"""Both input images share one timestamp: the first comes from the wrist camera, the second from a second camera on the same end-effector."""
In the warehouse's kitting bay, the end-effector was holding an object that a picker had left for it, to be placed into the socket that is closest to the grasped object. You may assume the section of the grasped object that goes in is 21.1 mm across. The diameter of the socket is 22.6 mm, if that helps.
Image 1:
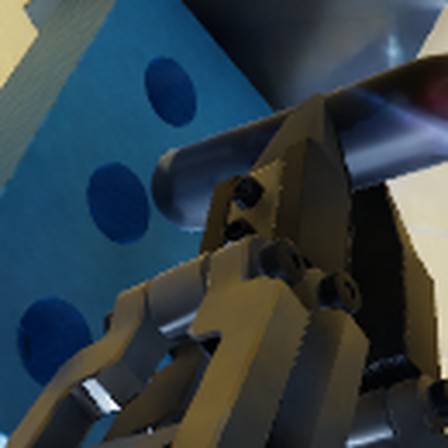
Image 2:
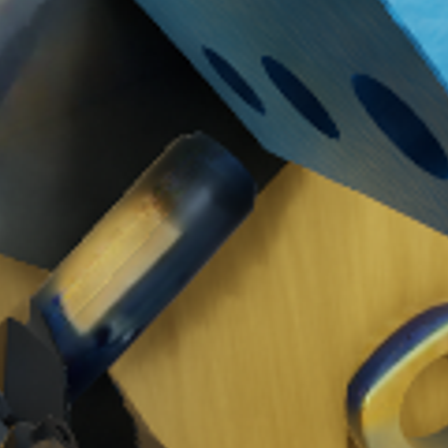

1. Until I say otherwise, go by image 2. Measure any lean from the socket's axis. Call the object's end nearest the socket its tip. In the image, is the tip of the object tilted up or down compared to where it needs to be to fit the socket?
up
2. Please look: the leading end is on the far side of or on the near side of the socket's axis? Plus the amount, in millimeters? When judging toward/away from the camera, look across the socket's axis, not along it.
near side, 1.5 mm
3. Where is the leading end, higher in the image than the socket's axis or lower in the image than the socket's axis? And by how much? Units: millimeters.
higher, 0.8 mm
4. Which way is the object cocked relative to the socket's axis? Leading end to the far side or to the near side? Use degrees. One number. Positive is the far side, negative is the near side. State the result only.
3.3
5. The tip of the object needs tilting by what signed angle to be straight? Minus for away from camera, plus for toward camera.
+3.3°
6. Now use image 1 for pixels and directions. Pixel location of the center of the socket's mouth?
[119, 203]
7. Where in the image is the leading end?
[174, 193]
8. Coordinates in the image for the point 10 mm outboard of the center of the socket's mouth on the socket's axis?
[146, 195]
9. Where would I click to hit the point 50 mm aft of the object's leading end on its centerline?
[333, 144]
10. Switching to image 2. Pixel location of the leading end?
[227, 159]
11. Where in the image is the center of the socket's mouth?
[300, 98]
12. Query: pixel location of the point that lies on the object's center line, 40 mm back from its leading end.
[89, 309]
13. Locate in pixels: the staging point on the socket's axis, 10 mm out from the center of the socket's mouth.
[264, 131]
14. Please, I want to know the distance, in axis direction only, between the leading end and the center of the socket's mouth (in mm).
19.5 mm
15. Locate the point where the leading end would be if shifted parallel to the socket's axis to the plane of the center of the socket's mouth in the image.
[298, 94]
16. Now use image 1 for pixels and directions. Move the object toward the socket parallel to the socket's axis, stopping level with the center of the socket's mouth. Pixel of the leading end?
[121, 209]
